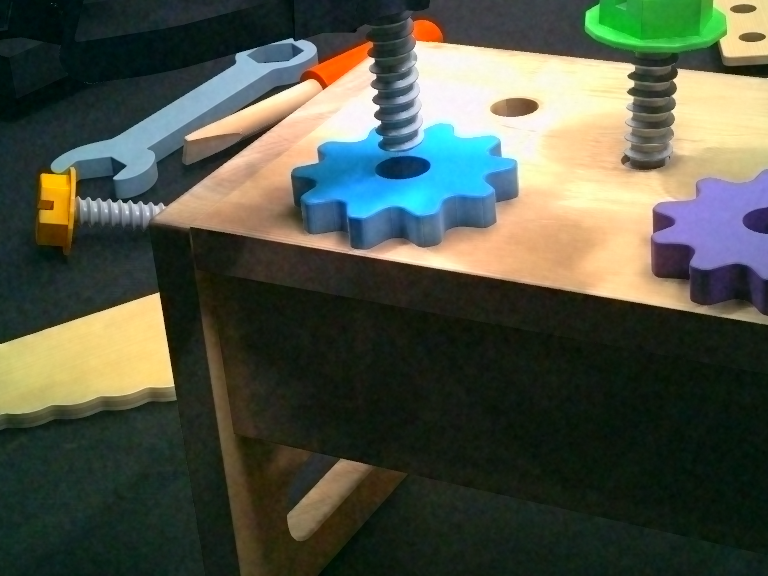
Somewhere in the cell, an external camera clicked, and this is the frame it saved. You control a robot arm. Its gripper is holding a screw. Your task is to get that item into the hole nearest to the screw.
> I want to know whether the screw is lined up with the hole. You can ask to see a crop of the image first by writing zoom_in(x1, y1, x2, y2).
zoom_in(250, 0, 510, 260)
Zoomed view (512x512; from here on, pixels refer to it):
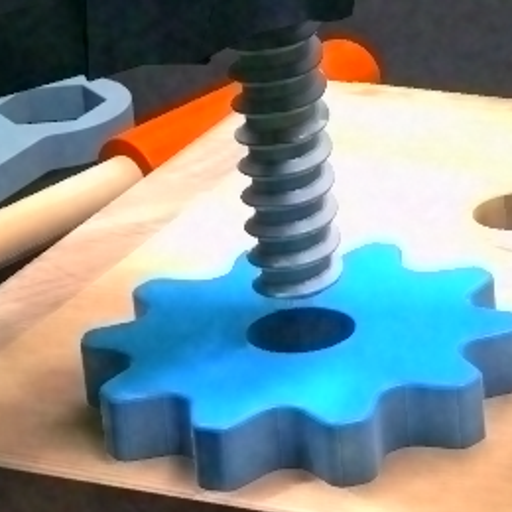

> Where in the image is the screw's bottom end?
x=297, y=286

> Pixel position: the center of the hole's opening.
x=300, y=329

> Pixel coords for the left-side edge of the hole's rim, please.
x=245, y=334

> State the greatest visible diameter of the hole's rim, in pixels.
109

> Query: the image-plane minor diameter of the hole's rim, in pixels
45

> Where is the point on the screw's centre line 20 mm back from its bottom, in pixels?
x=282, y=135

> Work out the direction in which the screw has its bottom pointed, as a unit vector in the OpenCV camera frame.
[0.09, 0.85, 0.52]

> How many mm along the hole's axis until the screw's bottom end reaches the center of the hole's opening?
5.7 mm

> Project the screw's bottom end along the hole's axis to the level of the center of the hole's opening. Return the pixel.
x=301, y=329

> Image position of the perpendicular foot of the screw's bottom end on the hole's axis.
x=296, y=286

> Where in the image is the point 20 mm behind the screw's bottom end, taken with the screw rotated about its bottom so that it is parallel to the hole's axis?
x=283, y=131

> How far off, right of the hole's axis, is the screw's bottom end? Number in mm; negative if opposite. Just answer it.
+0.1

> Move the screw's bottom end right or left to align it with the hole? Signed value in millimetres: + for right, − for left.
-0.1

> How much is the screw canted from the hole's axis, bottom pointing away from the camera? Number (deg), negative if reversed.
+4

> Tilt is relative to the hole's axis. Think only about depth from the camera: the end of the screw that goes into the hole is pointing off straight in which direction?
Away from the camera
